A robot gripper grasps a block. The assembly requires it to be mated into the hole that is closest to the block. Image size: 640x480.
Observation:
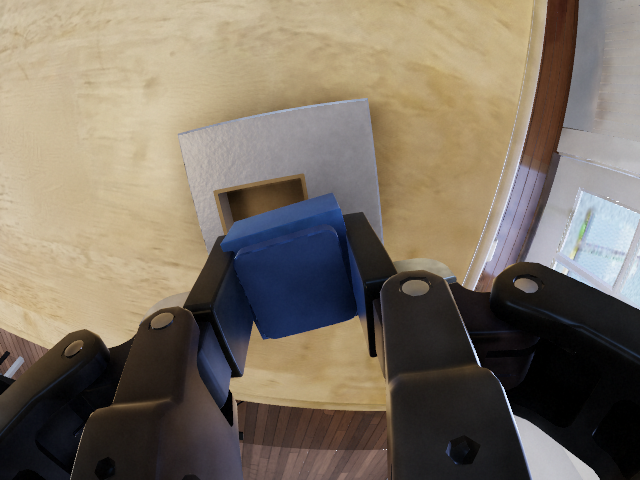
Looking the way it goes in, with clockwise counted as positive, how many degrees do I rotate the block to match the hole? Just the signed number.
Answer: +7

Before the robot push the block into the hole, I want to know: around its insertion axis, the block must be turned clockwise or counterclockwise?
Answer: Clockwise

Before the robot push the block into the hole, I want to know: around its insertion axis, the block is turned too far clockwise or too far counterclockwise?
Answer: Too far counterclockwise

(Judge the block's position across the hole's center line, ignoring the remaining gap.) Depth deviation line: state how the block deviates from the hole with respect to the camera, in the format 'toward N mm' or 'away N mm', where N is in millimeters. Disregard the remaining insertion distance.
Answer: toward 1.7 mm

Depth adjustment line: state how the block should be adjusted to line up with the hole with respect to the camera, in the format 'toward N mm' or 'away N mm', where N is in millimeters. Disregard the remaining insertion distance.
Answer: away 1.7 mm

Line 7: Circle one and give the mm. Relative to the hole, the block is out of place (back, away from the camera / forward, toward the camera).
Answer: Forward, toward the camera, 1.7 mm

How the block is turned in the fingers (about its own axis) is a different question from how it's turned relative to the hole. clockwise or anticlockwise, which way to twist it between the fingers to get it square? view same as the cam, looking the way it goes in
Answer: clockwise

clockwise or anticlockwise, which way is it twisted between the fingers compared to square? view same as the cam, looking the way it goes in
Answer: anticlockwise

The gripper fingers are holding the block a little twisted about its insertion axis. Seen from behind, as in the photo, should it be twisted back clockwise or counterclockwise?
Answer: Clockwise

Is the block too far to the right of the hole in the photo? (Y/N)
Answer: Y

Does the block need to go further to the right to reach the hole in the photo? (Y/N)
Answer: N

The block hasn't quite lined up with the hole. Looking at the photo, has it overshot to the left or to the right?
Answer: It has overshot to the right.
